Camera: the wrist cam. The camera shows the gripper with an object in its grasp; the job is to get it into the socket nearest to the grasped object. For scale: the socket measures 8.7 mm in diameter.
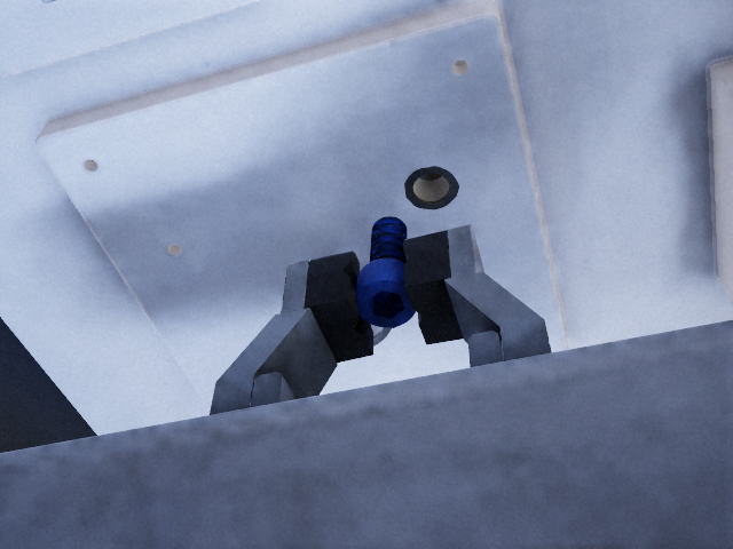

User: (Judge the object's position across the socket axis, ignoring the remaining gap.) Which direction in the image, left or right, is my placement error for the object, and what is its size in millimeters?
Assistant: Left, 10.2 mm
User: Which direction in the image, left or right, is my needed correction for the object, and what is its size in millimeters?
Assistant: Right, 10.2 mm
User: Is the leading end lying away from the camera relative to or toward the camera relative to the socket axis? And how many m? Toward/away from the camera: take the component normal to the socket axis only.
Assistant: away, 0.0033 m
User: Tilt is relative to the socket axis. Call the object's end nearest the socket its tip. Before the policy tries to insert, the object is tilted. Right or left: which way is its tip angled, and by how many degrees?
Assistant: Right, 2 degrees
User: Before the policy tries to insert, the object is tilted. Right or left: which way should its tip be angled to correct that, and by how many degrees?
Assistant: Left, 2 degrees
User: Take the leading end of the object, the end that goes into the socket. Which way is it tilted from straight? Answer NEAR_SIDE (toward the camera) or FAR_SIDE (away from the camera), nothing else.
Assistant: FAR_SIDE
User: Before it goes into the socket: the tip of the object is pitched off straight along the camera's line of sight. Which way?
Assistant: Away from the lens
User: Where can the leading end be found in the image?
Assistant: (389, 230)
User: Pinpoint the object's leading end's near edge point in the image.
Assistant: (388, 214)
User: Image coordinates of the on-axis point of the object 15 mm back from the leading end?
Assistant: (386, 267)
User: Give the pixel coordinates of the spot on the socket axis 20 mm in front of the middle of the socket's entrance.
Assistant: (434, 239)
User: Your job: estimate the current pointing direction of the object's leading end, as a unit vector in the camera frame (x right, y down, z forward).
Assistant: [0.07, -0.60, 0.80]
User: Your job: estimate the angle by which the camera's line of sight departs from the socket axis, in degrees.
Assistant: 35°
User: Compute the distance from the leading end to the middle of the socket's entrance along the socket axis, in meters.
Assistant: 0.0116 m
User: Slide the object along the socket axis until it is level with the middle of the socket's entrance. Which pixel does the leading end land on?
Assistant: (389, 201)
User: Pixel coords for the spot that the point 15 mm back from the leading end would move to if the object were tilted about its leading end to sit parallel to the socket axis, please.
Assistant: (389, 271)
